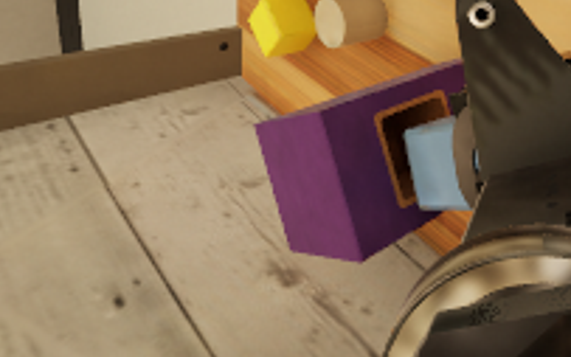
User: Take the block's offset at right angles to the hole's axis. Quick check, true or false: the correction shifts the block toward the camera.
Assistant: True
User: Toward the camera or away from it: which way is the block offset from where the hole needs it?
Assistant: Away
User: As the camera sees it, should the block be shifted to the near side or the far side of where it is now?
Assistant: the near side
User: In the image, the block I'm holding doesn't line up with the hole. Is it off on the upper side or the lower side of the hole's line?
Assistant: lower
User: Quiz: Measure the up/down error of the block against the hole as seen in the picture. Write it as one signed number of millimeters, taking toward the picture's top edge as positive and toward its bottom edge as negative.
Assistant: -5.5 mm
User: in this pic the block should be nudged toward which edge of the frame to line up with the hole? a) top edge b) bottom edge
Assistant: a
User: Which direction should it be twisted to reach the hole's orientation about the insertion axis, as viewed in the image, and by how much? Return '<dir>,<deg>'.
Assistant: counterclockwise,5.6
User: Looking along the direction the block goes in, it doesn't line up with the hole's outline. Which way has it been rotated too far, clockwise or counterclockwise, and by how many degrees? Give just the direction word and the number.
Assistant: clockwise 5.6
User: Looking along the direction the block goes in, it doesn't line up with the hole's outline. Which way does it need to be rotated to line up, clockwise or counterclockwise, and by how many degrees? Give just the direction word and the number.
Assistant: counterclockwise 5.6
